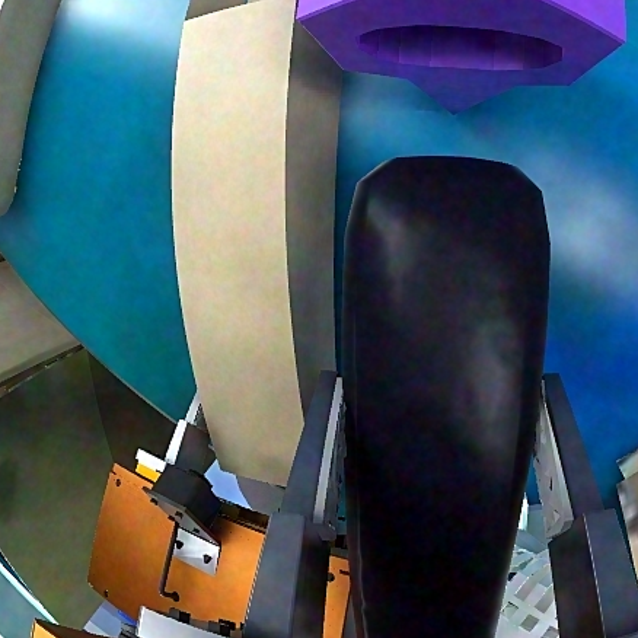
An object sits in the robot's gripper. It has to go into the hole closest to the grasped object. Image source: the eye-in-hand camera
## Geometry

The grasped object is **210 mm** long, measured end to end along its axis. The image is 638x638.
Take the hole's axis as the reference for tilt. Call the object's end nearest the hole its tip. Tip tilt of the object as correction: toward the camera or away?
As correction, the tip should be tilted 13.8° toward the camera.
